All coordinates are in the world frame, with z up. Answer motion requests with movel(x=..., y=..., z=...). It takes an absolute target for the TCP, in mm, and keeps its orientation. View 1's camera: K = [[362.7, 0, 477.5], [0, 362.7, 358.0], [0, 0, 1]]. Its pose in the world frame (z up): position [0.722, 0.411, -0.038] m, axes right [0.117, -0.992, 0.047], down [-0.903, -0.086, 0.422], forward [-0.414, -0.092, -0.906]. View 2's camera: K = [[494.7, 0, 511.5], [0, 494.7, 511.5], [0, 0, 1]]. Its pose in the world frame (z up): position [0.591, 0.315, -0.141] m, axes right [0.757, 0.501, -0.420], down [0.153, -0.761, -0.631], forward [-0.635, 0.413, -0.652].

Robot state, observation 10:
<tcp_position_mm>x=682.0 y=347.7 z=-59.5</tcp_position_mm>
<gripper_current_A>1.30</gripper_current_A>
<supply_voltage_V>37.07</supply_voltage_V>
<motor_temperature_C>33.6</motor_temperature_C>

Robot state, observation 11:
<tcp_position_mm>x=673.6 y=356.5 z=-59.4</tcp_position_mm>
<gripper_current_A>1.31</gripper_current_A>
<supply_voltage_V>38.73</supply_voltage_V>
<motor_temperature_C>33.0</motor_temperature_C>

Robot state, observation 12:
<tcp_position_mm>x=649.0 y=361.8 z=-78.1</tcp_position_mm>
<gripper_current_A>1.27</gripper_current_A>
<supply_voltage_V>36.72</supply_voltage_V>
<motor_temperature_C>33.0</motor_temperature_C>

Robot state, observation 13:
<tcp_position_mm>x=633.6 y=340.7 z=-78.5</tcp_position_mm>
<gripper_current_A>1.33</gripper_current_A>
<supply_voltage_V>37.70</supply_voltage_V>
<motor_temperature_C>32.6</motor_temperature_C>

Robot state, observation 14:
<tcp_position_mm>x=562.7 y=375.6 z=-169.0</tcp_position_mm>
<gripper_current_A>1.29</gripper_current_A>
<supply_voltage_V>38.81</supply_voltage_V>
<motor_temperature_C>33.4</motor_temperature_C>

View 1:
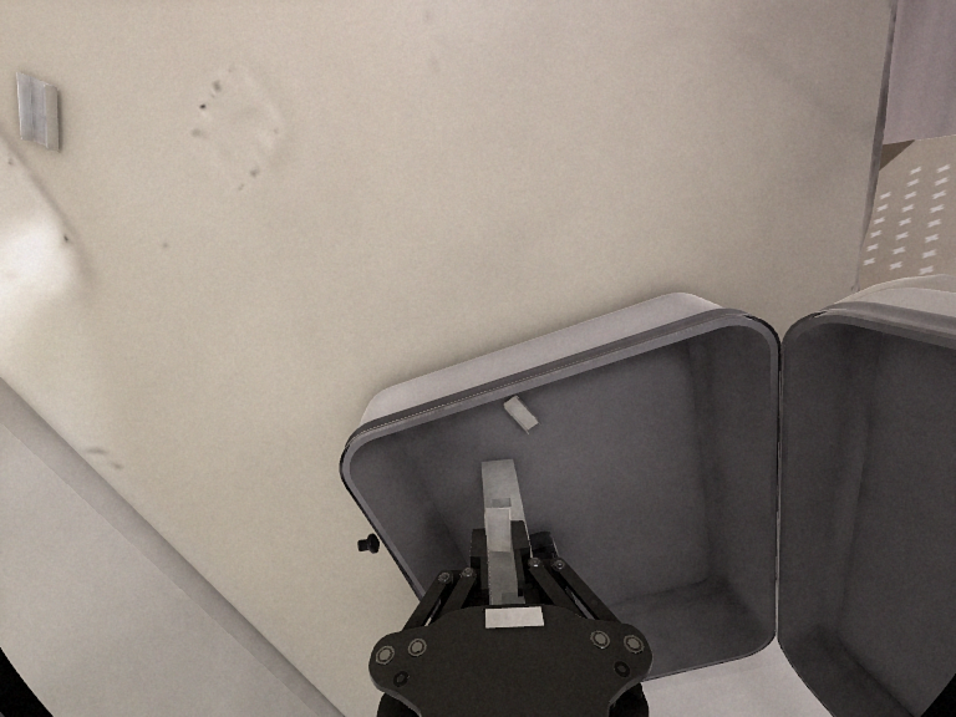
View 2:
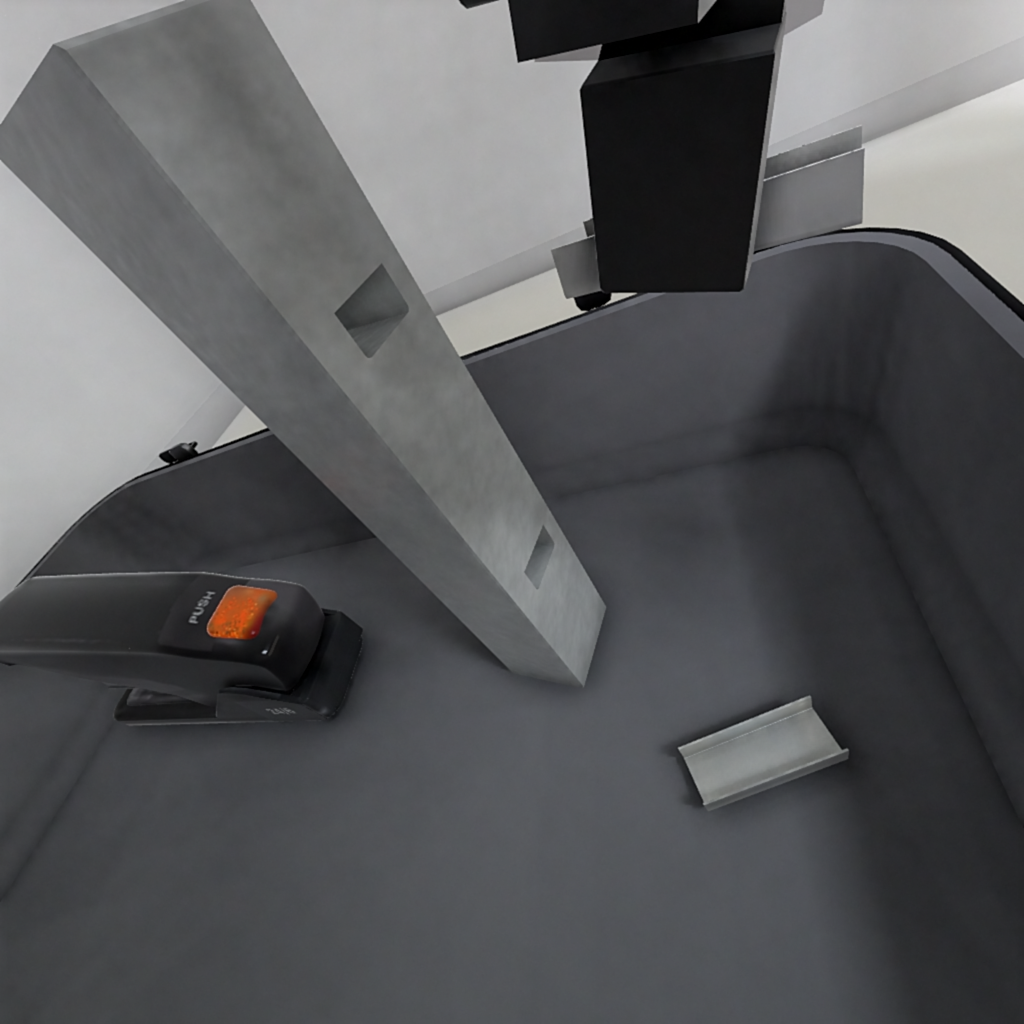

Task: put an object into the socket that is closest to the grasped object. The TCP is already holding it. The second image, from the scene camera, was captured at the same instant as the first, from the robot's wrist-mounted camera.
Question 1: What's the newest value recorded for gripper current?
1.29 A

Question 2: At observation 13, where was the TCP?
x=633.6 y=340.7 z=-78.5
